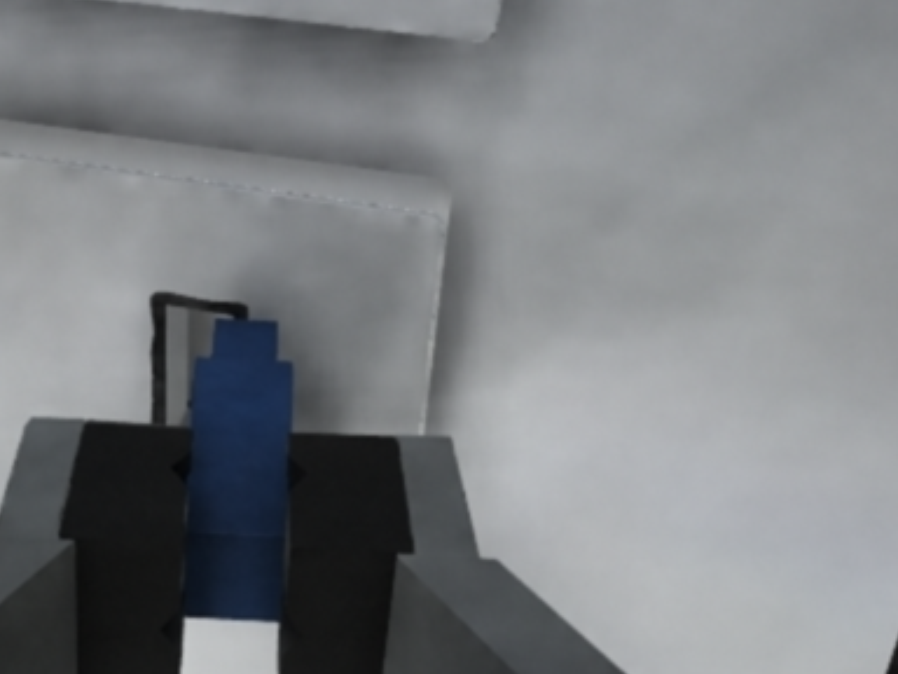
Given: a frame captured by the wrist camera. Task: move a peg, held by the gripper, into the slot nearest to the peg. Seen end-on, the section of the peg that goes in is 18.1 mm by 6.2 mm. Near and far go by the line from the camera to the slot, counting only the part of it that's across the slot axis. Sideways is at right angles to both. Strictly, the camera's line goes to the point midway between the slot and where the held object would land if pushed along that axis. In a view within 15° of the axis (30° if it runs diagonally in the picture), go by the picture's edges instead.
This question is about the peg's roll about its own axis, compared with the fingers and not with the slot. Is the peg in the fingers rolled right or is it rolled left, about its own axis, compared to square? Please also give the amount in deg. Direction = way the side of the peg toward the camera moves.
0°
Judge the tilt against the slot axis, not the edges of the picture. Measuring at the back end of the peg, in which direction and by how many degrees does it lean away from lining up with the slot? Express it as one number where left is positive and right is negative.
-12°
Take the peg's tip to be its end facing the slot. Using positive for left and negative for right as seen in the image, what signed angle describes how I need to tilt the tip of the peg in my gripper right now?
-12°
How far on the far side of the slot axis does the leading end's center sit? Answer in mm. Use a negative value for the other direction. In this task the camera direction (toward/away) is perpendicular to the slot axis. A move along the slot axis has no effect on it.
-3.4
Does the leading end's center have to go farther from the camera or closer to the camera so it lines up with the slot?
Farther
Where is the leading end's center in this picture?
(242, 394)
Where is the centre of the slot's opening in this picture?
(198, 388)
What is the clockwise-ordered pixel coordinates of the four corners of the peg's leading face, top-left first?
(215, 317), (277, 320), (268, 465), (209, 462)
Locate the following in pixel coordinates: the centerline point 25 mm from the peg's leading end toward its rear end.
(233, 574)
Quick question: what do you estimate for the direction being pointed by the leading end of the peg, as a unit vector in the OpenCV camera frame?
[0.02, -0.43, 0.90]
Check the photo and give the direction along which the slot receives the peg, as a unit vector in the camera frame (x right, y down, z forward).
[0.24, -0.41, 0.88]
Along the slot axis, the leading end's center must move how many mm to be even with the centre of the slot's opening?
2.2 mm
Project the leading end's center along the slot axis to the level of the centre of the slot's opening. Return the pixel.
(247, 381)
